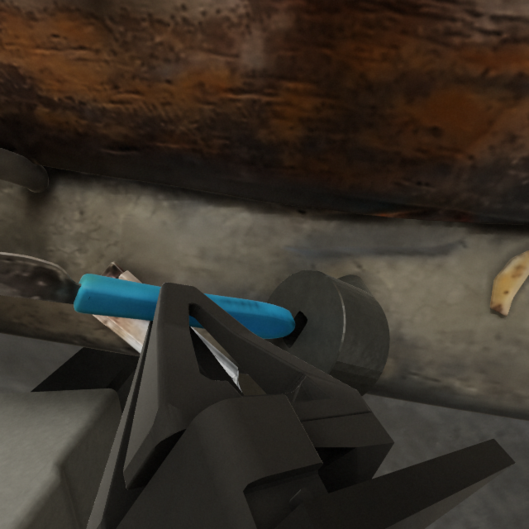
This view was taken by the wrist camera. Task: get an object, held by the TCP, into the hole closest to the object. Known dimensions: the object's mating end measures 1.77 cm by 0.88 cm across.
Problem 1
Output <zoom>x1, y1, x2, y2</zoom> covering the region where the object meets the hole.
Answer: <zoom>230, 280, 360, 410</zoom>
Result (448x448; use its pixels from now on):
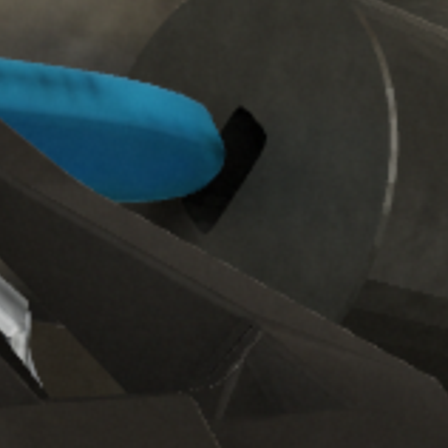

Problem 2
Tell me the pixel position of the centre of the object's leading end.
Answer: (209, 155)

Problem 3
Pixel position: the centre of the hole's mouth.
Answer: (223, 169)

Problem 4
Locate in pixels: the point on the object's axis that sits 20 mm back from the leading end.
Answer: (103, 139)

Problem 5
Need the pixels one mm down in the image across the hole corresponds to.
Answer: 6.9

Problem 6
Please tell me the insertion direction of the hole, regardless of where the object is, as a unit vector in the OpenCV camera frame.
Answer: [0.77, 0.31, 0.56]

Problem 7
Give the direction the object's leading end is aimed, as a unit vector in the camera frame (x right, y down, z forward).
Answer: [0.78, 0.21, 0.60]

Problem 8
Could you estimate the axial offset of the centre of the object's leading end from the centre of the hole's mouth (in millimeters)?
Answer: 1.8

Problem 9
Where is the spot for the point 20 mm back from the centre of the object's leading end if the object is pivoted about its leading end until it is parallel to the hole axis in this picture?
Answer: (103, 124)

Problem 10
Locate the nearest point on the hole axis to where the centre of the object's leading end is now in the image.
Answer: (214, 167)

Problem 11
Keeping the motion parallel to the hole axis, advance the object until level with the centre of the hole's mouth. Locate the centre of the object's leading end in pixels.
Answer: (218, 158)

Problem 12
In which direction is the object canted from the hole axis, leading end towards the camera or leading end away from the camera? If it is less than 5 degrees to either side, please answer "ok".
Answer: ok

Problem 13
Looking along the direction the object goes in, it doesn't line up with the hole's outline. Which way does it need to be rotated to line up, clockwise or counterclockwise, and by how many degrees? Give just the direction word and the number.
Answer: counterclockwise 16

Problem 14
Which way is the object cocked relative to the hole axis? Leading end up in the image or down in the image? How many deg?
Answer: 6 degrees up

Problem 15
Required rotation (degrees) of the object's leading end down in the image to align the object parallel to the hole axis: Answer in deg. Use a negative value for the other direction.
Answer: +6

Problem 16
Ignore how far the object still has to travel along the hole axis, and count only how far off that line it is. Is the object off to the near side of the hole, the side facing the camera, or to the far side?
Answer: far

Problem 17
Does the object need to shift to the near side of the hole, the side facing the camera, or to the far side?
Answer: near

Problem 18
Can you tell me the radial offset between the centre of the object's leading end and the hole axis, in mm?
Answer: 2.2
